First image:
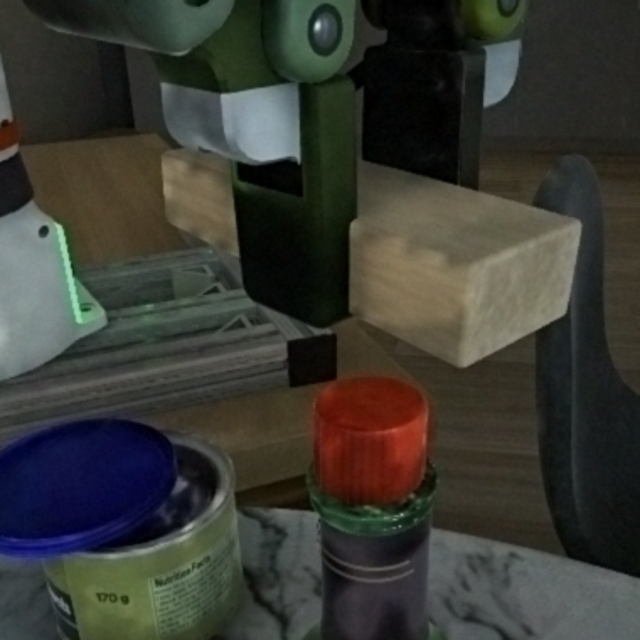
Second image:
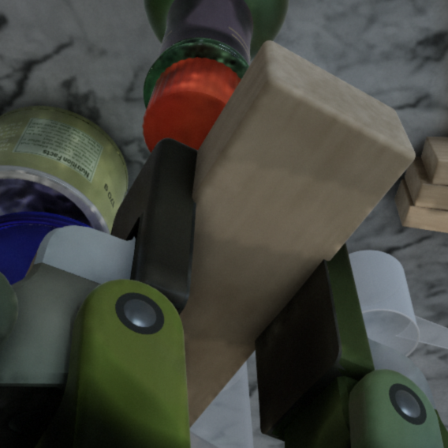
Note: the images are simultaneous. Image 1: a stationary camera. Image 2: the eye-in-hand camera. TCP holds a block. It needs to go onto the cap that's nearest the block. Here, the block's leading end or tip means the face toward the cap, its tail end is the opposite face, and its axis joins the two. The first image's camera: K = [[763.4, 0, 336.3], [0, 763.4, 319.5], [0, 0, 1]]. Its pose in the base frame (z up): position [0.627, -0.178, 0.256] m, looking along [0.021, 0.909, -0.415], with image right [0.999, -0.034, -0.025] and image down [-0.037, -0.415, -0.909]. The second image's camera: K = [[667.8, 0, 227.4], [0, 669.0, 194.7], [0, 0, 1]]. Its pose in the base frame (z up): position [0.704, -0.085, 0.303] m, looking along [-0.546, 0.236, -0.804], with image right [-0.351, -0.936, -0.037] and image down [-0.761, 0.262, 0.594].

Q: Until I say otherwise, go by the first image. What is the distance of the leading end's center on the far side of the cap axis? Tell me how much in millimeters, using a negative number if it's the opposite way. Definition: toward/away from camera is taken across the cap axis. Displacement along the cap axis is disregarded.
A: -6.0

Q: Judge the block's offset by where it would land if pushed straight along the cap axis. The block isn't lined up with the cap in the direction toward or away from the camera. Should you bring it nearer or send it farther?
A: Farther

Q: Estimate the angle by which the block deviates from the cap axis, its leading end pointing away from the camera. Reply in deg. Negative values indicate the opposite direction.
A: 2.7

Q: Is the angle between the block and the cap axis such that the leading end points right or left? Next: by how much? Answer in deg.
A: left, 1.1°

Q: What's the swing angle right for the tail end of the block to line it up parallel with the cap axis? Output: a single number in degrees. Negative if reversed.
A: -1.1
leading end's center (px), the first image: (342, 268)
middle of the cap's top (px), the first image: (370, 401)
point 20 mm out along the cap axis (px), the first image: (370, 309)
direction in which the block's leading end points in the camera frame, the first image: [0.01, 0.89, 0.46]
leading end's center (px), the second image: (220, 237)
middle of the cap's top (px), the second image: (193, 135)
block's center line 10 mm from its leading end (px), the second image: (219, 272)
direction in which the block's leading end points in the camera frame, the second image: [0.00, -0.57, 0.82]
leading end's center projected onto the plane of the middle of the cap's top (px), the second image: (226, 147)
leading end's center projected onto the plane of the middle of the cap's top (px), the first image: (345, 417)

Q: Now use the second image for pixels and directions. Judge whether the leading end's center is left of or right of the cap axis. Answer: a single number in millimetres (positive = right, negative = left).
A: 7.5

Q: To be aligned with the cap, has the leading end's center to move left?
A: yes

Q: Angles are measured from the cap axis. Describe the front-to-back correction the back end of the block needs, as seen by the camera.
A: Leaning away from the camera
